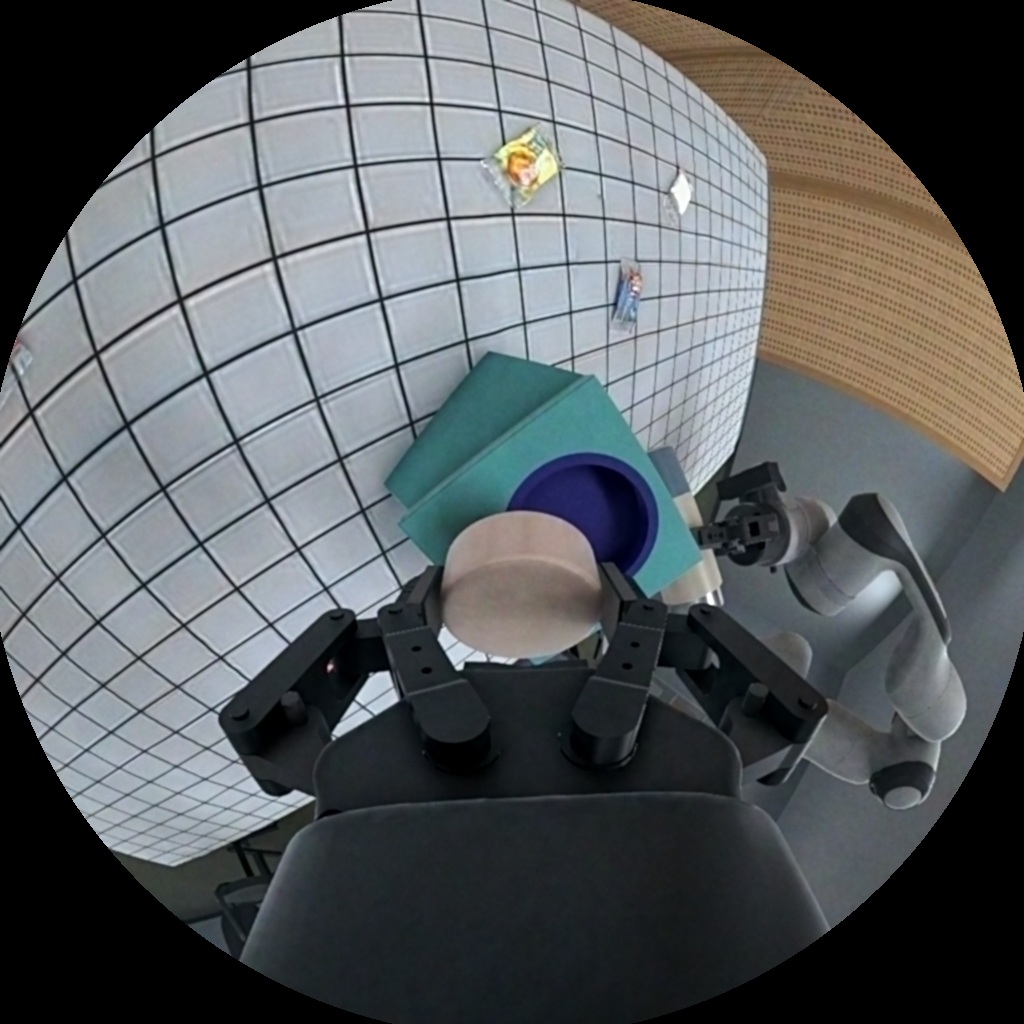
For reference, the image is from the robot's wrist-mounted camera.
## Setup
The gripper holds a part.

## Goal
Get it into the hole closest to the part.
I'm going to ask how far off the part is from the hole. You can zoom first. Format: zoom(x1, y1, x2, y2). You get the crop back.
zoom(280, 330, 700, 750)
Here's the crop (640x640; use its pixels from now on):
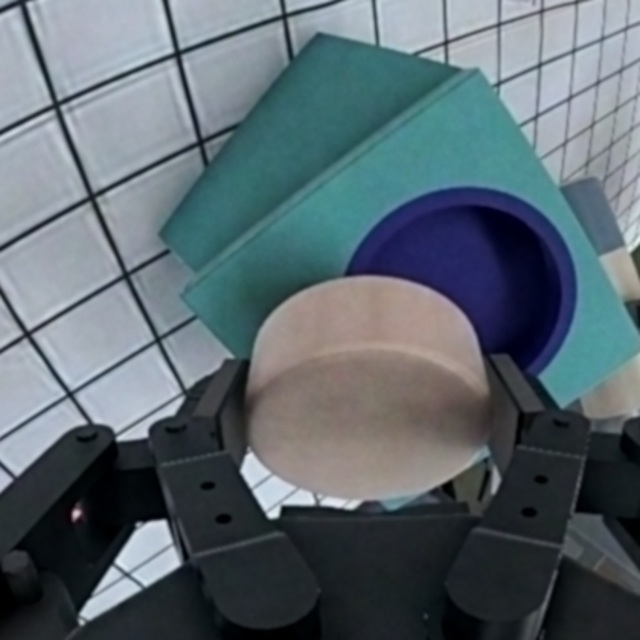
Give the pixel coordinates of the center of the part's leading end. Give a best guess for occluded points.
(366, 366)
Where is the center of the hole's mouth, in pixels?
(462, 308)
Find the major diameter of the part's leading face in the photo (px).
225 px
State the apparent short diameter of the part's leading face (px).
158 px
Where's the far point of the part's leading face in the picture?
(392, 431)
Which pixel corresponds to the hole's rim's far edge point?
(480, 394)
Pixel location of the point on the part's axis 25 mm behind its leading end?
(368, 436)
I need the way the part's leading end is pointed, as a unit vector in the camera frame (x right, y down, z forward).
[-0.01, -0.59, 0.80]
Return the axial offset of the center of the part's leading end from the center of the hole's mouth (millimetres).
21.0 mm
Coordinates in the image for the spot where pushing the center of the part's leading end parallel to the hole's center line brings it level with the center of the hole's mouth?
(364, 333)
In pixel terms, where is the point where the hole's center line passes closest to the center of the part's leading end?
(476, 338)
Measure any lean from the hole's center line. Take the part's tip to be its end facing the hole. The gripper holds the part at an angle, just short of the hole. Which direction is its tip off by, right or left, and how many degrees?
Right, 4 degrees
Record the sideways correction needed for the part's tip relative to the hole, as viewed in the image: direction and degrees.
Left, 4°
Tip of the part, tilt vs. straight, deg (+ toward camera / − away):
15°
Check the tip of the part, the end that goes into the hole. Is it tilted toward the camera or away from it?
Toward the camera
